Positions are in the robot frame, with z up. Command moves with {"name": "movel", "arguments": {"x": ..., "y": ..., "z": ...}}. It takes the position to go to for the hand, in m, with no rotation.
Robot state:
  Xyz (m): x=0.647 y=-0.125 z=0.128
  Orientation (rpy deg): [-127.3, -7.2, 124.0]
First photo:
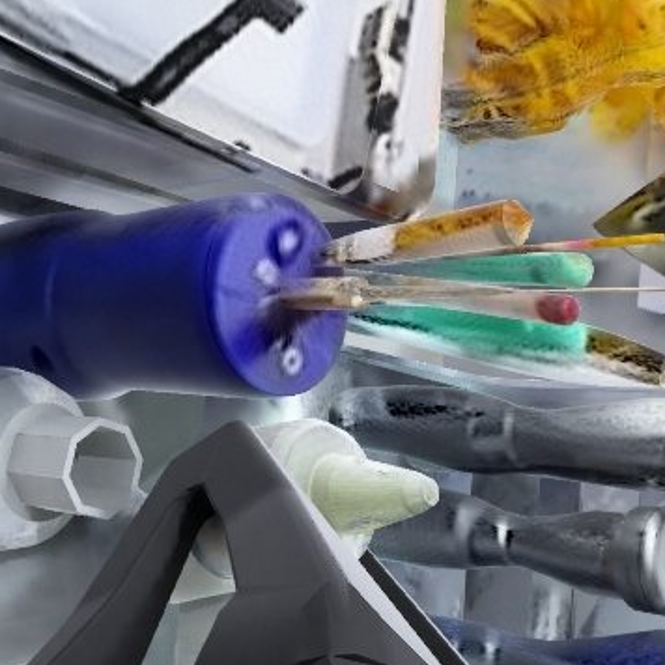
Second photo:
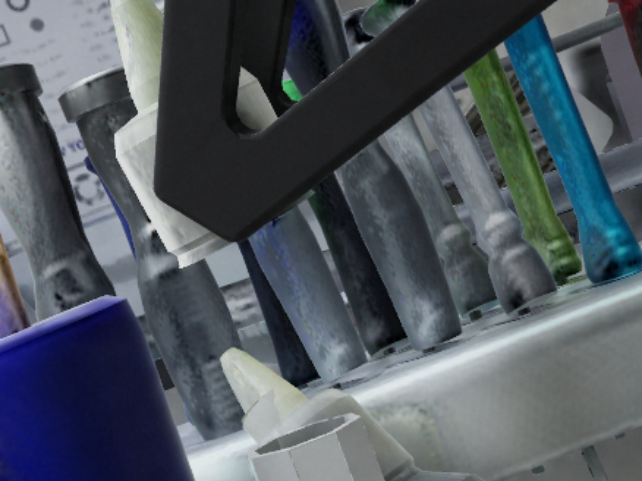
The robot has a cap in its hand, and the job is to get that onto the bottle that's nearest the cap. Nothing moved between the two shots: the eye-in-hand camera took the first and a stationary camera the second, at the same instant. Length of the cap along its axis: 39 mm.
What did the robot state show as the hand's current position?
x=0.647 y=-0.125 z=0.128
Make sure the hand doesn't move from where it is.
{"name": "movel", "arguments": {"x": 0.647, "y": -0.125, "z": 0.128}}
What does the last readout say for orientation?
[-127.3, -7.2, 124.0]
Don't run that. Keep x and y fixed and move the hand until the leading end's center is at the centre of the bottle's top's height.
{"name": "movel", "arguments": {"x": 0.647, "y": -0.125, "z": 0.097}}
